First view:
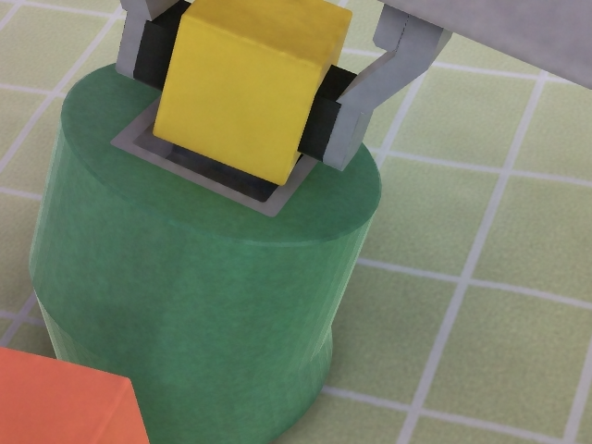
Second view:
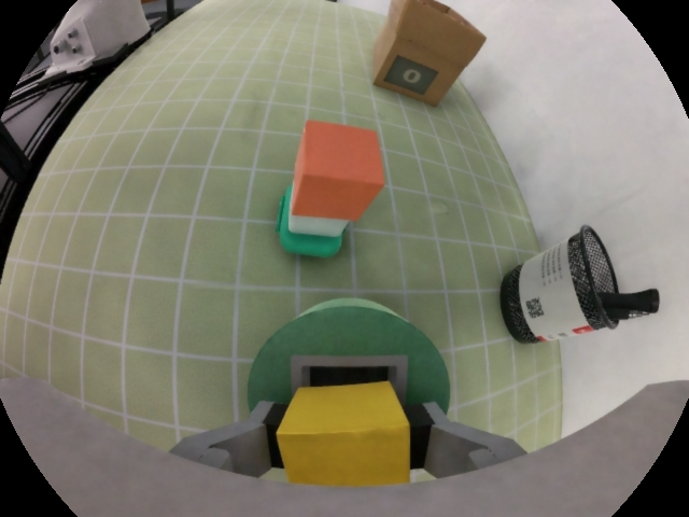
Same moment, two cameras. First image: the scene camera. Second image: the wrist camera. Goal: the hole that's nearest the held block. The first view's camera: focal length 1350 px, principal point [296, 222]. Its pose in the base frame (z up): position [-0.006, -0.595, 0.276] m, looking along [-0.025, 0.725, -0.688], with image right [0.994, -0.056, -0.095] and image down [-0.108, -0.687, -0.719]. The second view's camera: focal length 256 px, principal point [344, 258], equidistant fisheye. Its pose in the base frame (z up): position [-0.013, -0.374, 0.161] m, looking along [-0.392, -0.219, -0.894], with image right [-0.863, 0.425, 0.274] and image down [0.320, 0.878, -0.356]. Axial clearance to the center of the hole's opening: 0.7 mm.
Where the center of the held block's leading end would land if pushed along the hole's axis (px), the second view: [347, 422]
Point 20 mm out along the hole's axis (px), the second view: [348, 438]
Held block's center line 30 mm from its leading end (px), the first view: [270, 24]
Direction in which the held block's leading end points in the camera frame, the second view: [0.02, 0.10, 1.00]
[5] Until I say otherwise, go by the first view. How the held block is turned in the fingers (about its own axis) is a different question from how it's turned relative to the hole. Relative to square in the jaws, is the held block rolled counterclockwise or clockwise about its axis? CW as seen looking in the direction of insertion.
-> Counterclockwise
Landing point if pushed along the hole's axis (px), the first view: [236, 132]
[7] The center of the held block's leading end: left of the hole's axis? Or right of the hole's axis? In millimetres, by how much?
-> Right, 2 mm
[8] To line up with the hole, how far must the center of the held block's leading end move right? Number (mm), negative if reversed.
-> -2
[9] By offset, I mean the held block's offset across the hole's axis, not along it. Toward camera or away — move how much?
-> 6 mm toward the camera.
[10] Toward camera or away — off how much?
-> 6 mm away from the camera.
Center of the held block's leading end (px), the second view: [347, 423]
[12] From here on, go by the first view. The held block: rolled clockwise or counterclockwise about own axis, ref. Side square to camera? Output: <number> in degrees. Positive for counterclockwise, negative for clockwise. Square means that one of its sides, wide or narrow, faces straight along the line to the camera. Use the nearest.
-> -8
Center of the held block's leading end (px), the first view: [237, 130]
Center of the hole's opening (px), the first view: [225, 142]
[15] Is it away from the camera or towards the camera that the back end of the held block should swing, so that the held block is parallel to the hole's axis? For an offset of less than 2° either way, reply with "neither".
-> neither
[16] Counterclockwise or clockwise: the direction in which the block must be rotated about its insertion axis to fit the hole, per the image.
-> clockwise
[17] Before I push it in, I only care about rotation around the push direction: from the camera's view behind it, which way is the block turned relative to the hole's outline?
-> Counterclockwise
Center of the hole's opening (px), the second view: [348, 409]
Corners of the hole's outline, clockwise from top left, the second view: [300, 365], [397, 365], [391, 444], [304, 443]
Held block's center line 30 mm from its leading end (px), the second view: [346, 474]
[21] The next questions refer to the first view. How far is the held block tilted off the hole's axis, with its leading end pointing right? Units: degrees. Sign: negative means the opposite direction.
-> 0
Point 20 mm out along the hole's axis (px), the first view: [247, 72]
